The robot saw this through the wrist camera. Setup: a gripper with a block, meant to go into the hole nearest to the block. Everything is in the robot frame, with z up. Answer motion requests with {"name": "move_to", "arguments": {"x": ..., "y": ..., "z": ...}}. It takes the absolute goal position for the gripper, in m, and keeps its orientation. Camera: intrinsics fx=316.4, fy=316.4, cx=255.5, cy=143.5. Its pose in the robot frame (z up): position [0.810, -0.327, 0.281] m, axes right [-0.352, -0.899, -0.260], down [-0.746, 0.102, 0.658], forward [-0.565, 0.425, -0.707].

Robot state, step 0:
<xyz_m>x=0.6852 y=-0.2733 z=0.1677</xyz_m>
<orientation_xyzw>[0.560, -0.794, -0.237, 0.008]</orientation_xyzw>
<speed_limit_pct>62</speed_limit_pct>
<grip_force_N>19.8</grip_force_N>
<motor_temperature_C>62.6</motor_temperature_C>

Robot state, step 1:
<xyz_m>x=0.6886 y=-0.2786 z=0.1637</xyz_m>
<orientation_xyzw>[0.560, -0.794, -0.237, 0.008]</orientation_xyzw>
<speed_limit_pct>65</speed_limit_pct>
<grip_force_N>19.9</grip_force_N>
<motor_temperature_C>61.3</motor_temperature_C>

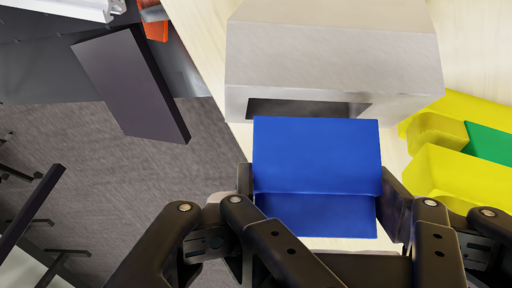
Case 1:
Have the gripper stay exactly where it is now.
{"name": "move_to", "arguments": {"x": 0.6886, "y": -0.2786, "z": 0.1637}}
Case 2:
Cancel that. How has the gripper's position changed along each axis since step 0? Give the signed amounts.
x=0.0034 y=-0.0053 z=-0.0040
